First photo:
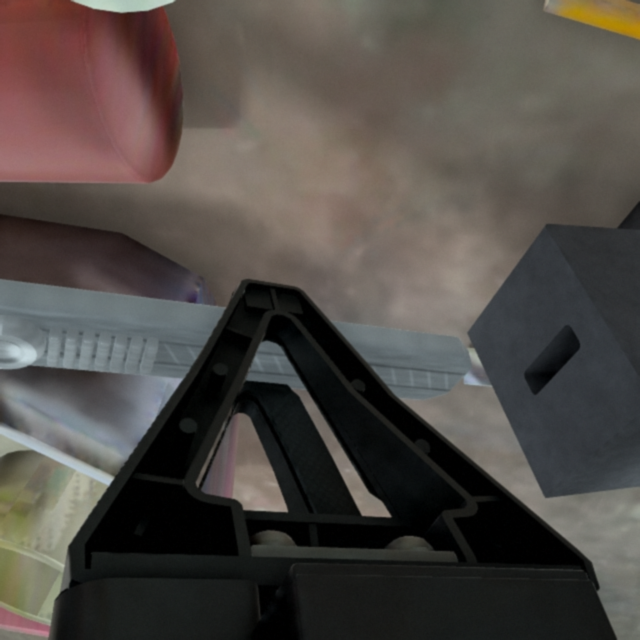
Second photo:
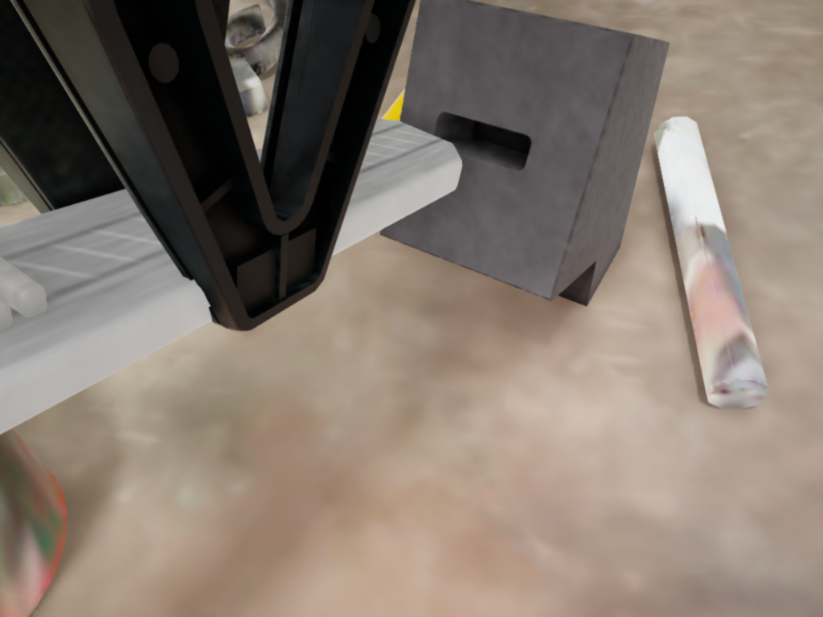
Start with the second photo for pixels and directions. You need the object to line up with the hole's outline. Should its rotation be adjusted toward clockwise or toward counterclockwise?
It should be adjusted toward counterclockwise.
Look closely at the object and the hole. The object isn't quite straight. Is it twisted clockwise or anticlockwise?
clockwise
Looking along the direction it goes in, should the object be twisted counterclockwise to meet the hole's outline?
Yes.
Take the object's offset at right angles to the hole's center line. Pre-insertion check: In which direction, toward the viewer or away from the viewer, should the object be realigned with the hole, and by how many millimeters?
Away from the viewer, 2 mm
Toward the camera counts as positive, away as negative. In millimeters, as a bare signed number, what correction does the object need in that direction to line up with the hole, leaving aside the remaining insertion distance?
-2
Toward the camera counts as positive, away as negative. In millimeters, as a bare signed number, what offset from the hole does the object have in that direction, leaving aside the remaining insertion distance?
2
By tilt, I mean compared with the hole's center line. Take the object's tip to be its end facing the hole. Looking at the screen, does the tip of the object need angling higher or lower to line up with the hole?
Lower
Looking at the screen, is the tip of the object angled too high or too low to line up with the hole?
Too high
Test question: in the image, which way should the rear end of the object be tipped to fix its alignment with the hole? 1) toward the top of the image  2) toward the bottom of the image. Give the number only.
1
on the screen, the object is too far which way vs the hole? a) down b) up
b
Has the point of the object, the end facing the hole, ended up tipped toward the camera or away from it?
Toward the camera
